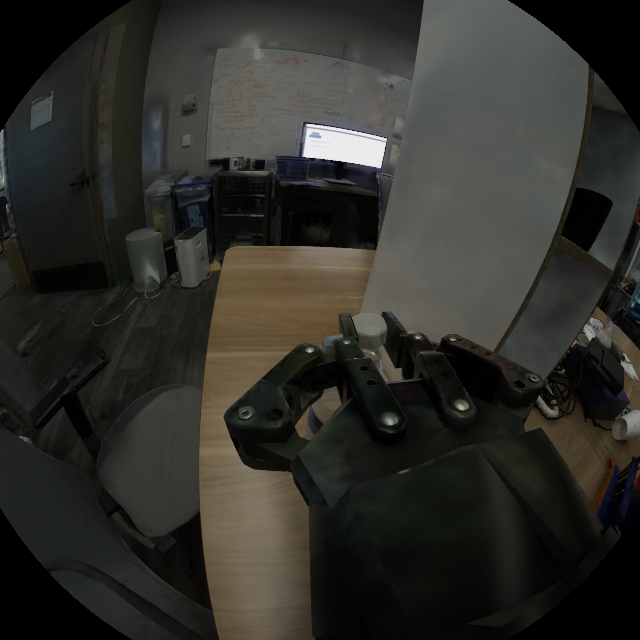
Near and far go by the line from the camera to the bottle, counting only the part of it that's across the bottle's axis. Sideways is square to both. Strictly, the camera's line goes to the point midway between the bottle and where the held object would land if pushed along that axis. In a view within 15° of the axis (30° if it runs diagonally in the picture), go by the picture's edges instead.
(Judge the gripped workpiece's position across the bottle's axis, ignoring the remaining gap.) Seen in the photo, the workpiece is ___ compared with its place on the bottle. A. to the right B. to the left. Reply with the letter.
B
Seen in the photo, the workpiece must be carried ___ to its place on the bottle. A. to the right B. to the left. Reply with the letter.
A
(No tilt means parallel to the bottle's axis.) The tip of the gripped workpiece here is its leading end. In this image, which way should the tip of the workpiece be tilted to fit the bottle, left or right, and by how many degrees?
Left, 10 degrees
